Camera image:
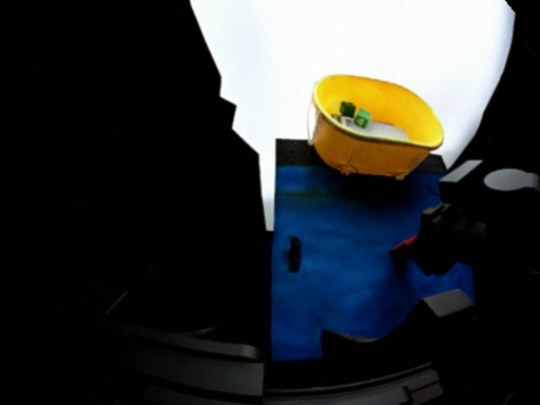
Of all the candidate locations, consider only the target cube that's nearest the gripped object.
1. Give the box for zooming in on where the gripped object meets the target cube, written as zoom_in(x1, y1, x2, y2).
zoom_in(340, 190, 450, 300)
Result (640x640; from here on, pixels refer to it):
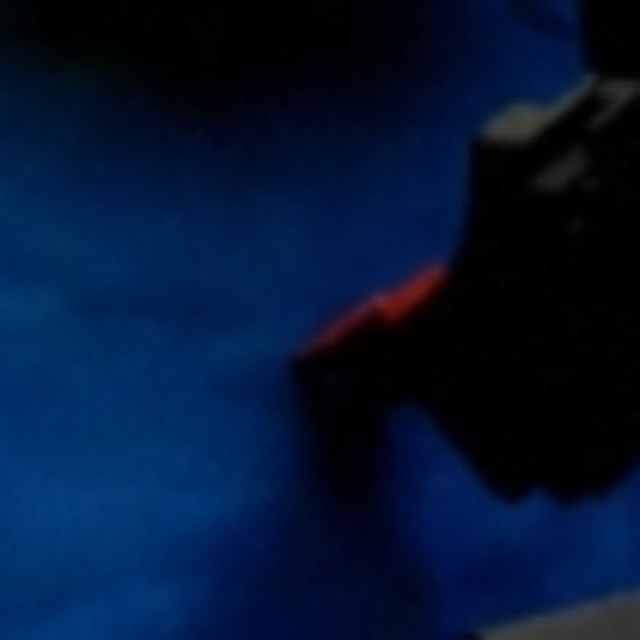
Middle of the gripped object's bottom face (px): [385, 356]
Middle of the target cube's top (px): [381, 354]
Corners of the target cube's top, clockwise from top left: [329, 341], [384, 292], [431, 366], [376, 418]
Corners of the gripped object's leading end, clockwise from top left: [332, 337], [393, 297], [437, 374], [376, 418]
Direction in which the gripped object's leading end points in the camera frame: [0.05, 0.49, 0.87]
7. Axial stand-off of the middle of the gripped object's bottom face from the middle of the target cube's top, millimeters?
Can't tell exactly from this far: about 0 to 42 mm. A closer look would settle it.
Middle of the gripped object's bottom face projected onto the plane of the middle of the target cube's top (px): [378, 360]
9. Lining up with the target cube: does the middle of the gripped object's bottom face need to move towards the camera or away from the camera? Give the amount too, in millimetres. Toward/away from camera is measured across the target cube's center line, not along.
Unclear from this view: probably between 3.0 mm towards and 8.0 mm away. A closer look or another angle would help.
